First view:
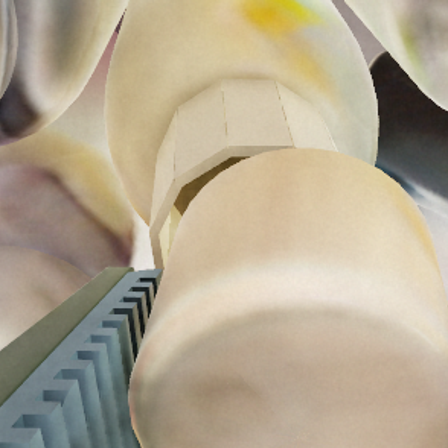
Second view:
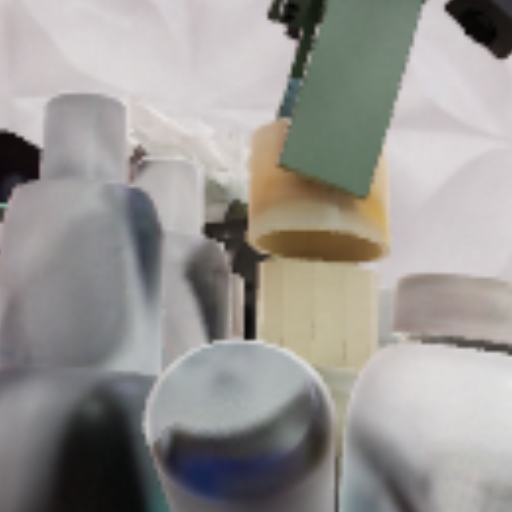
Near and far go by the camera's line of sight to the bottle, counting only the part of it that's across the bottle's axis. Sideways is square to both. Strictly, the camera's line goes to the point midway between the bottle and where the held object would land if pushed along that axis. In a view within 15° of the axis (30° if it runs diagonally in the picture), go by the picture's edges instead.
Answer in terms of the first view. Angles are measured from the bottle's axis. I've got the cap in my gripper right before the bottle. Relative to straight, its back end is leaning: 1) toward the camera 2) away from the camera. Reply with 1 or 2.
1
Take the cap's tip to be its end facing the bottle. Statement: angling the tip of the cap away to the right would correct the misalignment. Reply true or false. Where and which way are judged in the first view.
false
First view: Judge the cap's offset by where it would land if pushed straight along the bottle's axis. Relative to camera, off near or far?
Far
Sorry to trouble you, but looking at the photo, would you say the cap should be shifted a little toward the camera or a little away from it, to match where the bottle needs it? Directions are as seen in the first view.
toward
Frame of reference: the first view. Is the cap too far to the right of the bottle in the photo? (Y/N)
Y
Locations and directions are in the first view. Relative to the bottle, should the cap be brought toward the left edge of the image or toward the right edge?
It should be brought toward the left edge.
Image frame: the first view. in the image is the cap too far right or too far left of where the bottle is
too far right
